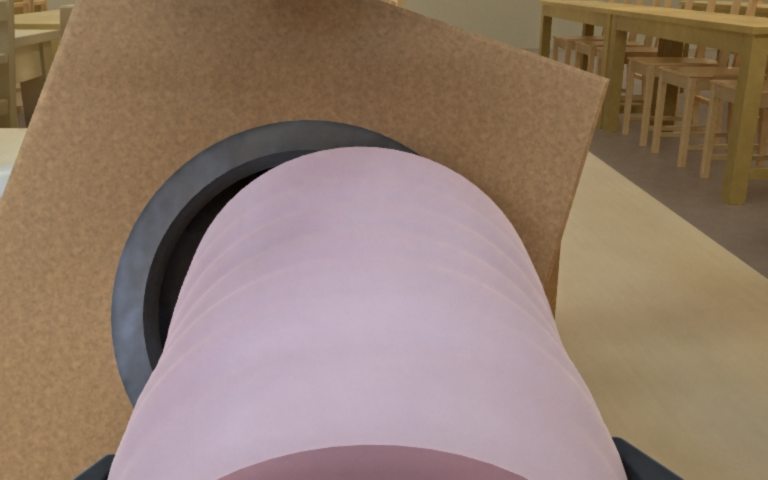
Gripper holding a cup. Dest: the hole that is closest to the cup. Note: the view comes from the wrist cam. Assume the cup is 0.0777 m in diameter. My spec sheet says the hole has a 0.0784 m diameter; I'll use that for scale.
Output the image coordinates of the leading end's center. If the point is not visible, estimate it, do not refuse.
(362, 318)
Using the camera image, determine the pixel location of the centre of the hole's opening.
(310, 311)
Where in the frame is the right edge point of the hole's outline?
(472, 311)
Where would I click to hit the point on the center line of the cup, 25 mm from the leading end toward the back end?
(360, 369)
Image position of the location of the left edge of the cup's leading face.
(186, 315)
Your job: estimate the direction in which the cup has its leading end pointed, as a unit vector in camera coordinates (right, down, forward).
[-0.01, -0.30, 0.95]
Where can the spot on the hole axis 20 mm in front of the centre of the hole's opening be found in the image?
(308, 312)
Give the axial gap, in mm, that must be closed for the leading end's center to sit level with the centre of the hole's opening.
Unclear when looking along the axis: probably 12 to 32 mm. A look from the side would help.
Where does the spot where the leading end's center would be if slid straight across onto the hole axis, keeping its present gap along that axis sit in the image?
(308, 312)
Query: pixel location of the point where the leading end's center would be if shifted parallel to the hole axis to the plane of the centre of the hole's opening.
(359, 317)
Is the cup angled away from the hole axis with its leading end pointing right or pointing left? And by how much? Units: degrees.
3° right
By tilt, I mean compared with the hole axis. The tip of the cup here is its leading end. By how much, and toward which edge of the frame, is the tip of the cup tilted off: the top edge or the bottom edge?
22° toward the top edge
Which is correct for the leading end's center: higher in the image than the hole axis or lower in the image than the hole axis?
lower
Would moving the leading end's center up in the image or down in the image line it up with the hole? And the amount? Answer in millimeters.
1.4 mm up
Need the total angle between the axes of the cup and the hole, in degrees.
22
